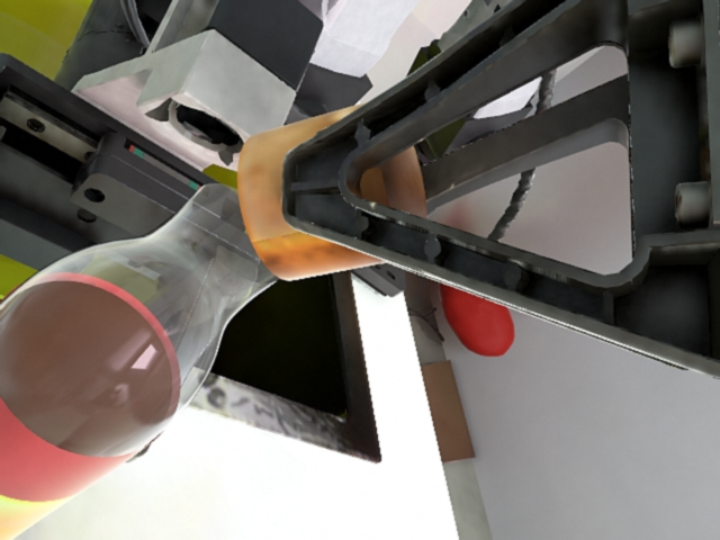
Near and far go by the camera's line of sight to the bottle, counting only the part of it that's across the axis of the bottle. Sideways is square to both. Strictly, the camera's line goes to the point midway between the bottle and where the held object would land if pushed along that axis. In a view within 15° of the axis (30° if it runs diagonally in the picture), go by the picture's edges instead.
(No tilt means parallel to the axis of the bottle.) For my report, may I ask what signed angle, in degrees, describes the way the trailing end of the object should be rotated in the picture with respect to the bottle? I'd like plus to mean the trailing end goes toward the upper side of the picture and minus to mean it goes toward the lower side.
+24°
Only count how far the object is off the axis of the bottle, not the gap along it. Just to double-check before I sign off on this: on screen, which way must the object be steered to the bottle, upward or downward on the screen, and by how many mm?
Upward, 1.0 mm
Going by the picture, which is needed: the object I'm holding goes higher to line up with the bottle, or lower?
higher
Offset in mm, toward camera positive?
-2.0 mm
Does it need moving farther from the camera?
No.
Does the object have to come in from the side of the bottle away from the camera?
Yes
